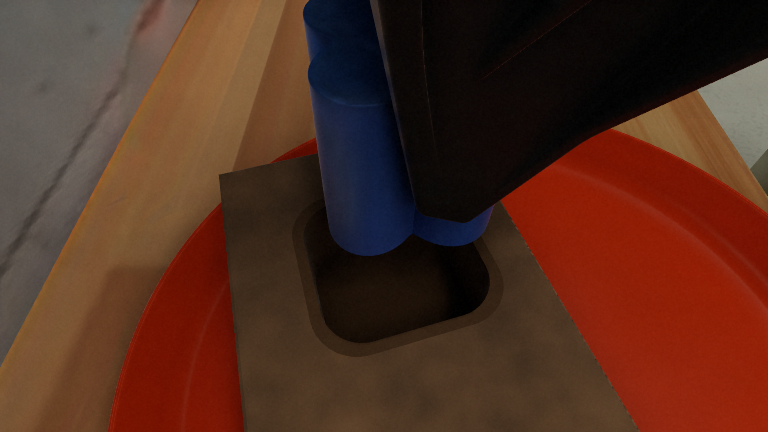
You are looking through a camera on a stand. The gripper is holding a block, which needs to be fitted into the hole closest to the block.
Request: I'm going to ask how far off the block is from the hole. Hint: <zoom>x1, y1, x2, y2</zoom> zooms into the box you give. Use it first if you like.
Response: <zoom>160, 12, 580, 432</zoom>
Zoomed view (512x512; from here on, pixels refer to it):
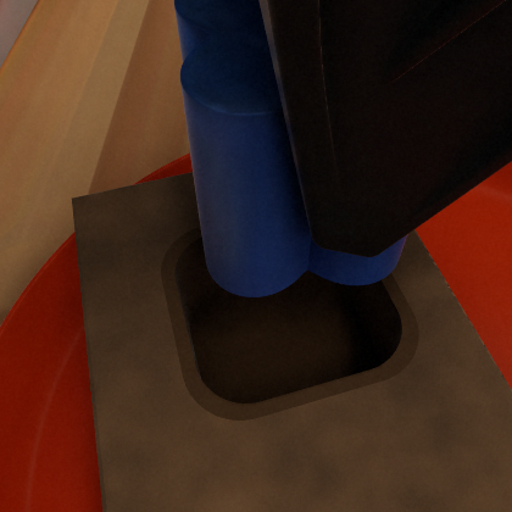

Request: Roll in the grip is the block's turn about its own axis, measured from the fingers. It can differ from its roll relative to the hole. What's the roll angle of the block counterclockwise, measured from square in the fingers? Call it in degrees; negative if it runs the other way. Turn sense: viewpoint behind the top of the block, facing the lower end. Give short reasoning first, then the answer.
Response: Across its lower end, its midline runs from [201, 223] to [385, 205]
Square in the fingers, that would run from [203, 230] to [382, 199]
So it's rolled about 6° clockwise
Answer: -6

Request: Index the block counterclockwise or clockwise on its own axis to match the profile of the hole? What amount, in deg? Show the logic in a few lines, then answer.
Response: Across its lower end, its midline runs from [201, 223] to [385, 205]
Matched to the hole, that would run from [203, 234] to [381, 195]
So it's rolled about 9° clockwise
Answer: 9 degrees counterclockwise

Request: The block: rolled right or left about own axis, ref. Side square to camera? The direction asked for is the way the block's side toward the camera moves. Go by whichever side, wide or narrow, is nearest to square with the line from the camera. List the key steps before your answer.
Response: Across its lower end, its midline runs from [201, 223] to [385, 205]
Square to the camera, that would run from [202, 208] to [388, 220]
So it's rolled about 12° right
Answer: right

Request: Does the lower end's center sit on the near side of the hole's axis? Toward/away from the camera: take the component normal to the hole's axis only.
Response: no

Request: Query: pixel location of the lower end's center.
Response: [295, 214]

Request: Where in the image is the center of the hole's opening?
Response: [283, 295]

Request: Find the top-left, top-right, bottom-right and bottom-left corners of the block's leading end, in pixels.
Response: [196, 158], [363, 144], [412, 280], [208, 303]

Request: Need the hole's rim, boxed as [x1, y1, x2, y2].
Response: [167, 202, 420, 417]

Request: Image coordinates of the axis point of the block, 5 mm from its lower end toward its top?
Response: [296, 196]

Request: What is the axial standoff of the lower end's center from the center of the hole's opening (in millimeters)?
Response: 5.4
